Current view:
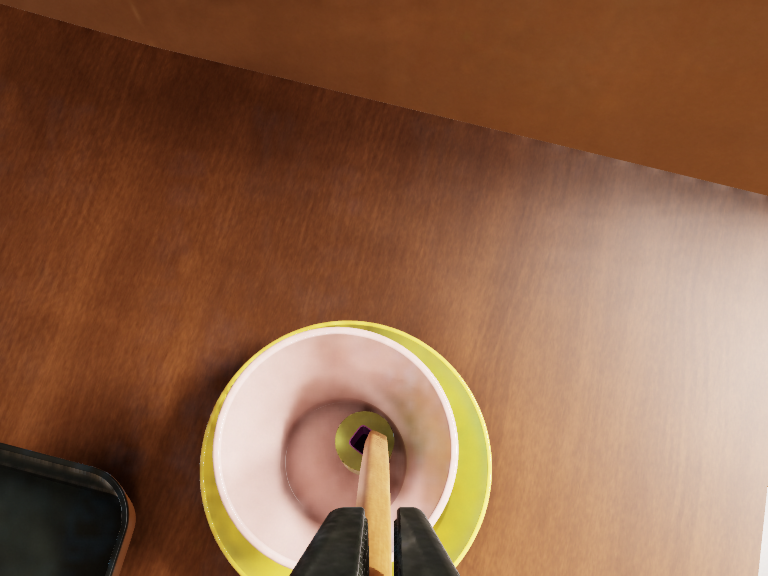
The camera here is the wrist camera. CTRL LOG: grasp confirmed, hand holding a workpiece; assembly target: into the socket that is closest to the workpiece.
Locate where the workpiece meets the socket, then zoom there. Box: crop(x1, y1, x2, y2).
crop(330, 400, 430, 500)
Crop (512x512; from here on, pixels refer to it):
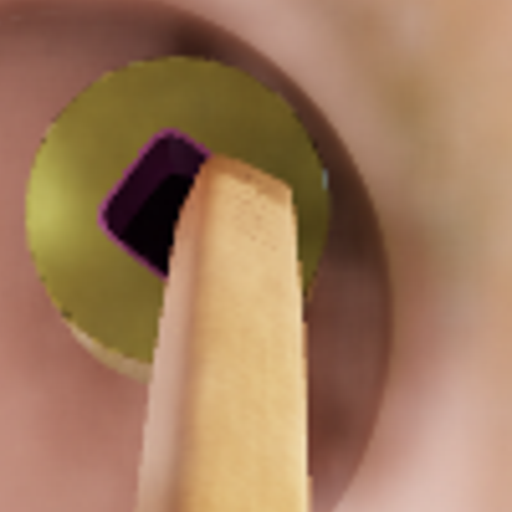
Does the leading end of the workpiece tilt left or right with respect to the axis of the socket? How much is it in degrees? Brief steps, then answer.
Leading end at [234, 211]
50 mm back along its center line: [230, 298]
If it were straight, that would be at [233, 134]
The difference has a component of 2.9 px left
At about 16.74 px/mm, that's 2.9 / 16.74 = 0.2 mm
Its back end leans asin(0.2 / 50) = 0° that way
So: 0°
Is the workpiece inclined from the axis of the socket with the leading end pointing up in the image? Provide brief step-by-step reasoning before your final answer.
Leading end at [234, 211]
50 mm back along its center line: [230, 298]
If it were straight, that would be at [233, 134]
The difference has a component of 162.4 px down in the image
At about 17.01 px/mm, that's 162.4 / 17.01 = 9.5 mm
Its back end leans asin(9.5 / 50) = 11° that way, so its leading end points up in the image
So: yes
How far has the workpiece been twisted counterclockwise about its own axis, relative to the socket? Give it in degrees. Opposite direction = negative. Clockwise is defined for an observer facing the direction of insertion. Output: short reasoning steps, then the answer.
Across its leading end, its midline runs from [189, 191] to [278, 230]
Matched to the socket, that would run from [195, 181] to [272, 241]
So it's rolled about 14° counterclockwise
So: 14
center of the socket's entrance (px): [177, 208]
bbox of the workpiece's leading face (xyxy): [170, 146, 297, 275]
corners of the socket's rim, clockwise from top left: [166, 124], [260, 197], [188, 293], [93, 220]
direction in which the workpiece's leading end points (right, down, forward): [-0.01, 0.09, 1.00]
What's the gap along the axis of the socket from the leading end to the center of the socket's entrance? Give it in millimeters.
Hard to tell from nearly end-on: roughly 0 to 21 mm. A look from the side would help.
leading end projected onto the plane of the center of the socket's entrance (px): [234, 213]
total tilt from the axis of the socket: 11°
